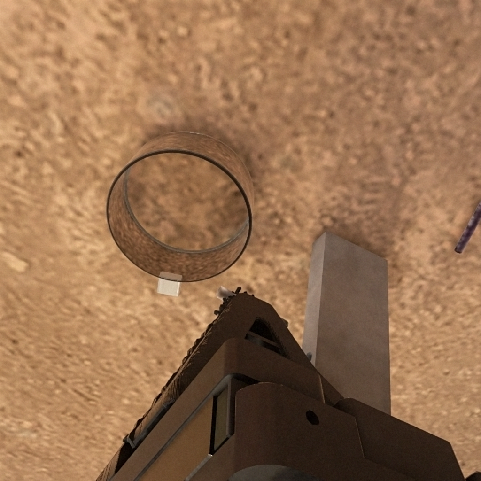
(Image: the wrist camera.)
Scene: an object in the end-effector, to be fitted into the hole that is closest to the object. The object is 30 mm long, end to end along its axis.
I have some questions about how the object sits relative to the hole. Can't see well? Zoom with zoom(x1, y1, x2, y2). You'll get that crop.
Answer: zoom(260, 290, 360, 390)
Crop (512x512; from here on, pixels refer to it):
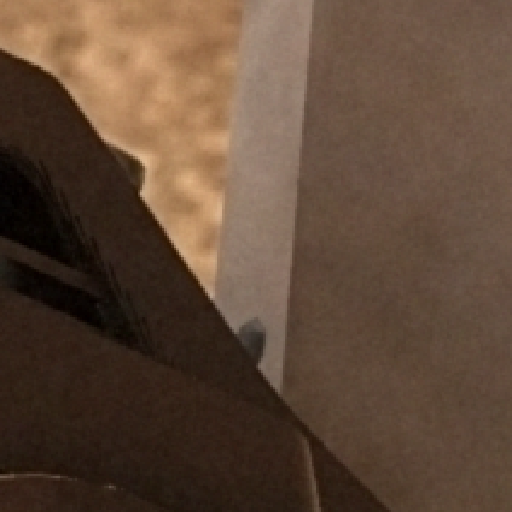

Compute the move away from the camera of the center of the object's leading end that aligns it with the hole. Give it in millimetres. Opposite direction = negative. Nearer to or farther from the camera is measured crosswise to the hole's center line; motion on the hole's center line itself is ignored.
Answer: 2.3

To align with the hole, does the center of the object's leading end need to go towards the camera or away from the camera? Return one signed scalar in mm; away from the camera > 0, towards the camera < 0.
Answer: 2.3

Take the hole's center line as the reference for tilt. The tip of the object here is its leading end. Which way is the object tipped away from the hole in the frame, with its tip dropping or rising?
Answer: dropping

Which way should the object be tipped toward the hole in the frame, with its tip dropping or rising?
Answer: rising

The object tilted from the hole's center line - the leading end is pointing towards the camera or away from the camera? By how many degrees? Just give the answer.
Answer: 0.9 degrees towards

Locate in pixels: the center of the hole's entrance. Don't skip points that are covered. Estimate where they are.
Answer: (246, 351)

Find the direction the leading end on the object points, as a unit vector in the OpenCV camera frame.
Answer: [0.85, 0.48, 0.23]

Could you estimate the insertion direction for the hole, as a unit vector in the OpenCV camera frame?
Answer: [0.88, 0.40, 0.26]

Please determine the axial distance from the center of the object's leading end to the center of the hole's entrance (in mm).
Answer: 14.6

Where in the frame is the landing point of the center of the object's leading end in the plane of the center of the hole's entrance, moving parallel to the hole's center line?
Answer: (296, 256)
